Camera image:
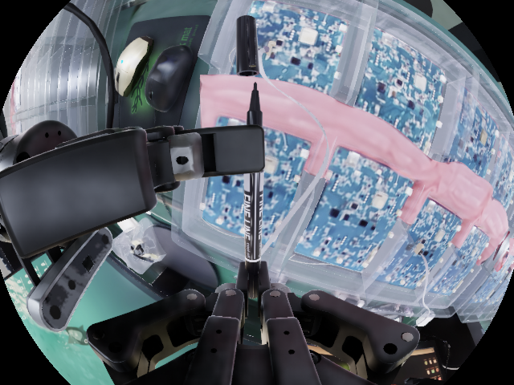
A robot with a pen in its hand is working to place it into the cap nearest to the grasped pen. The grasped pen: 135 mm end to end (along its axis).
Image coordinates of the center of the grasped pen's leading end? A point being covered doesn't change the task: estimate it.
[255, 82]
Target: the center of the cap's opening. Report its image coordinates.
[248, 73]
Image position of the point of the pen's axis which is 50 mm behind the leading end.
[253, 183]
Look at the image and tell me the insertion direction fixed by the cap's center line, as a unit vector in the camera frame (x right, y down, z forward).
[-0.04, -0.93, -0.35]
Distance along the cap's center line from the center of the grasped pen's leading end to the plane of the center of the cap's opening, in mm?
4 mm
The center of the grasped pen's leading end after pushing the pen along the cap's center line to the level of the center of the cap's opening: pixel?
[255, 73]
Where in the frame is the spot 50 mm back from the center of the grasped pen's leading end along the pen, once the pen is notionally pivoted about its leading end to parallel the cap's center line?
[258, 183]
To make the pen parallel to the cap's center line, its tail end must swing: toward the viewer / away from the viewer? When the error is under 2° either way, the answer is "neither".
neither
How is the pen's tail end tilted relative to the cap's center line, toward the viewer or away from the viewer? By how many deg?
Toward, 0.6°
